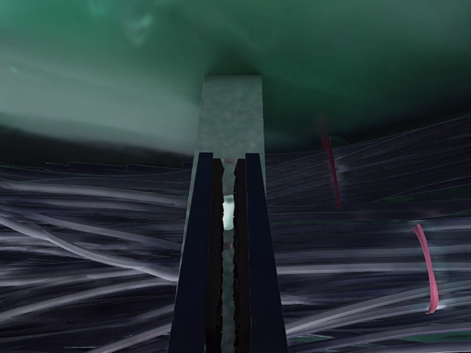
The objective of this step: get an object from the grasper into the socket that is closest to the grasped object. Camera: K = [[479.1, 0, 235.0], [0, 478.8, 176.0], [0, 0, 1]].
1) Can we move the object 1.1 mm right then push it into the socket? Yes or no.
No. That move goes the wrong way. Tilt the object's tail end 4 degrees left, pivoting on its leading end. Shift the object 1.1 mm left. Then guide it straight in.
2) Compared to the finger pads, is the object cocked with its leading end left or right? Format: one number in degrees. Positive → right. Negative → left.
-1
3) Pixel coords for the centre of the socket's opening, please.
[224, 246]
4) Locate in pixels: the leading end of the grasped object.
[227, 230]
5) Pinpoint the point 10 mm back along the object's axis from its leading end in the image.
[228, 207]
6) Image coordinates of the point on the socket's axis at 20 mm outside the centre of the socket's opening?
[221, 201]
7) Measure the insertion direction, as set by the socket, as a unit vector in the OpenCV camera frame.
[0.03, 0.73, 0.68]
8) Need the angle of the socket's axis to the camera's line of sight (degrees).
39 degrees
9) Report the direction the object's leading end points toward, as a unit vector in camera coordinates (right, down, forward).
[-0.04, 0.73, 0.68]
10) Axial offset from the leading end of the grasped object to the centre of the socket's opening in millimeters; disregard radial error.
7.8 mm
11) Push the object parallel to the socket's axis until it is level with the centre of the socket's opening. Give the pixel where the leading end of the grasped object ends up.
[228, 246]
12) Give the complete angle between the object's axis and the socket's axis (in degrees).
4 degrees
